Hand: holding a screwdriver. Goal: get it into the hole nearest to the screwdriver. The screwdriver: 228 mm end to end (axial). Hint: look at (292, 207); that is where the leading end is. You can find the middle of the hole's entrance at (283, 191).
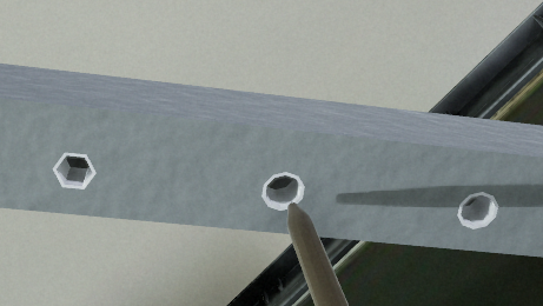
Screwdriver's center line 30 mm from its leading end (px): (319, 273)
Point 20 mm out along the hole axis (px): (294, 228)
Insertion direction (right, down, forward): [-0.11, -0.34, 0.93]
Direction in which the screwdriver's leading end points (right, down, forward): [-0.15, -0.37, 0.92]
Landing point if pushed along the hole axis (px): (290, 199)

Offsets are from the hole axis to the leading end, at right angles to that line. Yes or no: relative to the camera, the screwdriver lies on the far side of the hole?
Yes

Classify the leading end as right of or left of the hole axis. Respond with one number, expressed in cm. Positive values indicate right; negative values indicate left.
0.1

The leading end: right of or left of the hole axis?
Right

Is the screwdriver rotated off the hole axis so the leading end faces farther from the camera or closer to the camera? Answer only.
Closer

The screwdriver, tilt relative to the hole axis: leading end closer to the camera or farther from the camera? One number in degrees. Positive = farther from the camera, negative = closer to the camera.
-2

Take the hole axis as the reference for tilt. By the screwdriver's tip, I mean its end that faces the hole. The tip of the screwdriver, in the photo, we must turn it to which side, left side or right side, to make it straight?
right
